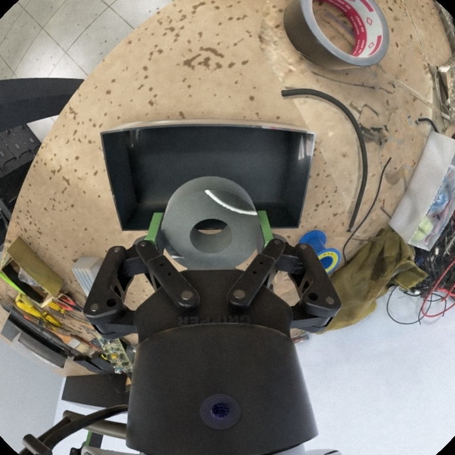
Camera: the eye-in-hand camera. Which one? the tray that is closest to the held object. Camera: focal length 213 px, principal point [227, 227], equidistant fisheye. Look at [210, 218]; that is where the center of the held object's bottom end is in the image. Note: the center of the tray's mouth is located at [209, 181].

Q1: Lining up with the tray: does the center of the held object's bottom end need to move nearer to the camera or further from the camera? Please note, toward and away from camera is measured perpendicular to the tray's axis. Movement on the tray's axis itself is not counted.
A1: Nearer

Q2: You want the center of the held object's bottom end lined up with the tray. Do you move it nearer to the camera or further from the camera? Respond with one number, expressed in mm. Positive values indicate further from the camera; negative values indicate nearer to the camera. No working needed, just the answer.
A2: -33.1

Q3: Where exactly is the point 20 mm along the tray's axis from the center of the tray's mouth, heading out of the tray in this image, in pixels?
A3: [209, 191]

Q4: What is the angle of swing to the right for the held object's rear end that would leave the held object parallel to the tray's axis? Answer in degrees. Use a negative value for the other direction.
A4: 0

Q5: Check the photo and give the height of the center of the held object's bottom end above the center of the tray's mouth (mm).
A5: 5.2 mm

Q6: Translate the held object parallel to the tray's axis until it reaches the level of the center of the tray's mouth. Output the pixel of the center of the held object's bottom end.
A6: [210, 215]

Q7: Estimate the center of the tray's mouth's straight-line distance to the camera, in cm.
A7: 18.1 cm

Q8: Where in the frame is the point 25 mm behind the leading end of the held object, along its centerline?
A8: [211, 234]

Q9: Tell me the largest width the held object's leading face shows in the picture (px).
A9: 88 px

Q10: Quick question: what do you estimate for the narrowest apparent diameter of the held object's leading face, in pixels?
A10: 76 px

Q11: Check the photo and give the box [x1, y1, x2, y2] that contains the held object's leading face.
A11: [166, 176, 254, 252]

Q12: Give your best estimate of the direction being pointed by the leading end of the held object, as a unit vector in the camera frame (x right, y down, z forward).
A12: [-0.09, -0.55, 0.83]

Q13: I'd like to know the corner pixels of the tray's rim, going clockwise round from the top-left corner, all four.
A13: [102, 133], [315, 133], [297, 227], [121, 230]

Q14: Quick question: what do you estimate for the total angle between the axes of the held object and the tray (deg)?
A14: 0°
